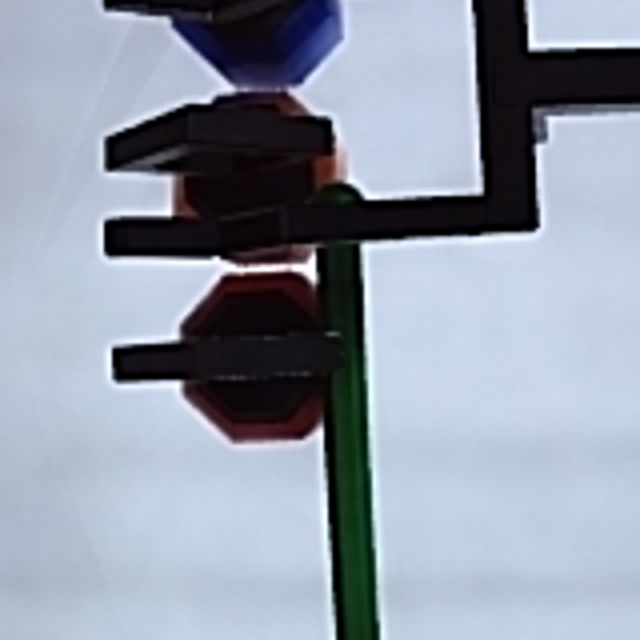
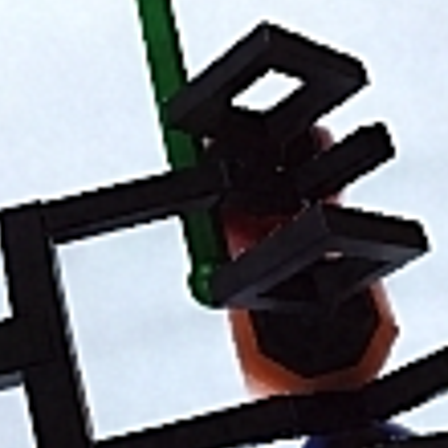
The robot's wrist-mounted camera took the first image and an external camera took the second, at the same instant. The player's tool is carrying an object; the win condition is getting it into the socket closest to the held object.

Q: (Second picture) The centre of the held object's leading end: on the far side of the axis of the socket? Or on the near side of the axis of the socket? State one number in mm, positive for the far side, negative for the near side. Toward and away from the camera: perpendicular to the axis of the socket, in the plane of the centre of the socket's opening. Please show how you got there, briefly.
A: The second picture: leading end at (222, 306), socket at (314, 248)
The first picture: leading end at (337, 181), socket at (217, 162)
Let g be the gap along the axis, d the offset away from the second picture's camera, and s the offset to the right in the second picture
s ≈ -9.3 mm
In the second picture it looks -2.7 mm out along the axis: 0.93 g - 0.36 d - 0.02 s = -2.7
In the first picture it looks 2.1 mm out along the axis: 0.99 g + 0.17 d + 0.02 s = 2.1
Solving: g = 0.6 mm, d = 9.7 mm
=> 9.7

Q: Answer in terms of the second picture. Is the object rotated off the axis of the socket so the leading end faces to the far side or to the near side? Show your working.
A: Leading end at (222, 306)
30 mm back along its center line: (165, 58)
If it were straight, that would be at (158, 49)
The difference has a component of 10.1 px to the far side
At about 5.25 px/mm, that's 10.1 / 5.25 = 1.9 mm
Its rear end leans asin(1.9 / 30) = 4° that way, so its leading end points to the near side
=> near side

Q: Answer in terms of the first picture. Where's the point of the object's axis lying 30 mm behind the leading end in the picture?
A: (351, 515)

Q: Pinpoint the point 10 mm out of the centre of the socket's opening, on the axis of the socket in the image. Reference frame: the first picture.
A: (222, 286)

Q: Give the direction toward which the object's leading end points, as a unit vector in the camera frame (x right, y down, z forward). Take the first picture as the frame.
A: [-0.03, -1.00, -0.08]

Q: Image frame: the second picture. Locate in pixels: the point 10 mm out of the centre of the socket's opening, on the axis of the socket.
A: (283, 147)

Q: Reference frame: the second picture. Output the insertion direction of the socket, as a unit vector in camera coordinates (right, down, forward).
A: [0.32, 0.86, -0.41]

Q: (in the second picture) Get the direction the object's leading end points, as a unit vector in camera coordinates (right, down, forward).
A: [0.31, 0.83, -0.47]

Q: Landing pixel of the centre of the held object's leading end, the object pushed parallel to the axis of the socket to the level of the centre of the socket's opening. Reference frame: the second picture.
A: (223, 312)

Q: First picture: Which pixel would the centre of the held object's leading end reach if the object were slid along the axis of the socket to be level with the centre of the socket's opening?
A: (336, 174)
